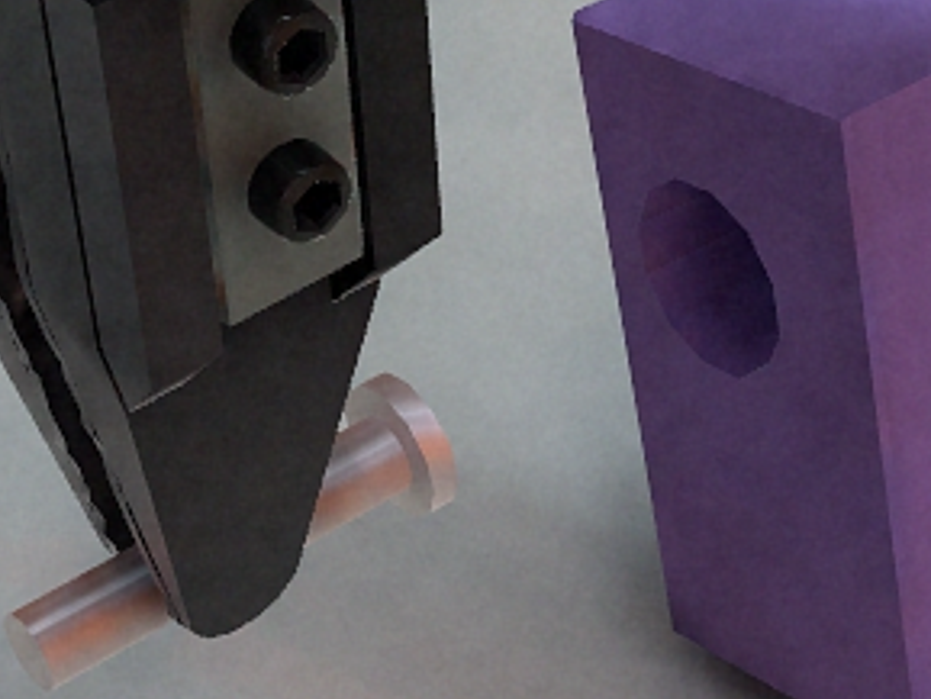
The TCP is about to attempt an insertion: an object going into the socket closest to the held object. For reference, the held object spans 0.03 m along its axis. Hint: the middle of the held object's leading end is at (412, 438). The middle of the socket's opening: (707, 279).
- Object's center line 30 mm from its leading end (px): (28, 653)
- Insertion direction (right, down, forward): [0.75, -0.41, 0.52]
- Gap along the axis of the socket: 30.3 mm
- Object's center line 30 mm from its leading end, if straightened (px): (25, 636)
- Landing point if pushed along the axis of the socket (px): (752, 264)

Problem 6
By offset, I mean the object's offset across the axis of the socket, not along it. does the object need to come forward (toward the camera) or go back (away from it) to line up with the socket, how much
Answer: back, 6.5 mm

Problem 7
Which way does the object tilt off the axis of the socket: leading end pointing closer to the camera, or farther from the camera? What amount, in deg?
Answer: Closer, 2°

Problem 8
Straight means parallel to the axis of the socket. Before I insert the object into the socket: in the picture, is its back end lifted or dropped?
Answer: Dropped

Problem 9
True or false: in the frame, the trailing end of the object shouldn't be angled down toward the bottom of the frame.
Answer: True
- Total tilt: 3°
